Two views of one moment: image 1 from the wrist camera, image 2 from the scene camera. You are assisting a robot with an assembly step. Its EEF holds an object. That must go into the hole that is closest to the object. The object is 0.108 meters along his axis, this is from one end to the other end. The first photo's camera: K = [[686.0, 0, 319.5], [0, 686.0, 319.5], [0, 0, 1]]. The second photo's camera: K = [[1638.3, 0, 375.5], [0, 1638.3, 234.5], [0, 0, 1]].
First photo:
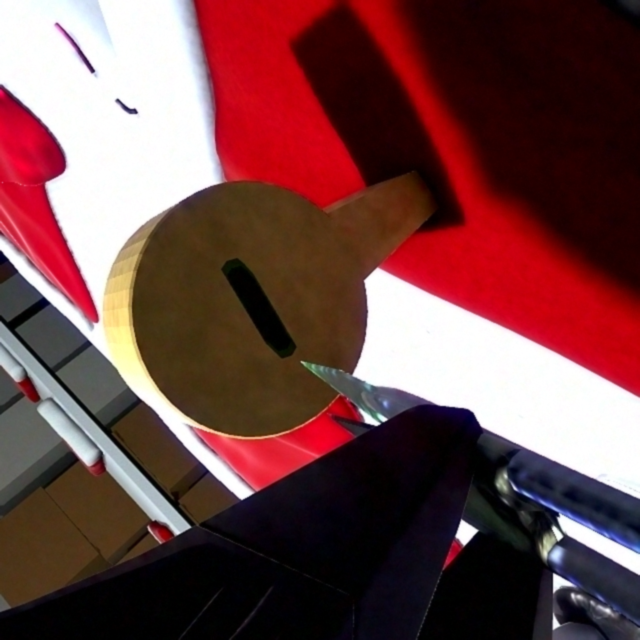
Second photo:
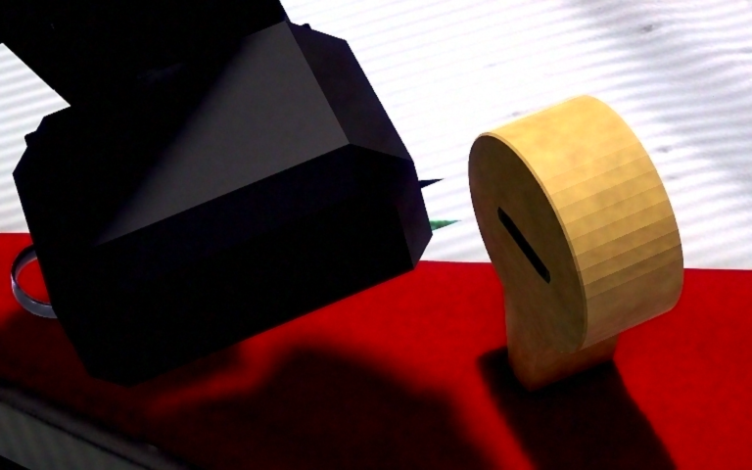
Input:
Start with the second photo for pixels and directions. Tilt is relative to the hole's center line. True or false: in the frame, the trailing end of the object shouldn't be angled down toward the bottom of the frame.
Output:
False

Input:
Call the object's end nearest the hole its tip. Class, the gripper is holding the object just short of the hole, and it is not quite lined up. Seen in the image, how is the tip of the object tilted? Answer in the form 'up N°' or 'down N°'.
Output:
down 10.0°

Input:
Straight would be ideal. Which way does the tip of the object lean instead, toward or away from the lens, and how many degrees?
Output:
Away from the lens, 2.3°

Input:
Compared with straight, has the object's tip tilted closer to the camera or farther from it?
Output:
Farther from the camera.

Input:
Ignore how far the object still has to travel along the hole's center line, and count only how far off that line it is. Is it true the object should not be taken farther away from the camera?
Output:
Yes

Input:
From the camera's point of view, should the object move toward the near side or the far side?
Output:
Toward the near side.

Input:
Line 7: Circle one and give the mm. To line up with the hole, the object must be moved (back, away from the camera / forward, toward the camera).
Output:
Forward, toward the camera, 9 mm

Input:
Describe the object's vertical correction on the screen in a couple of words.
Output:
Move it down

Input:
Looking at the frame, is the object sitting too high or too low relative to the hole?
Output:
Too high

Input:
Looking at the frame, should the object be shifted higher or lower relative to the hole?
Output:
Lower
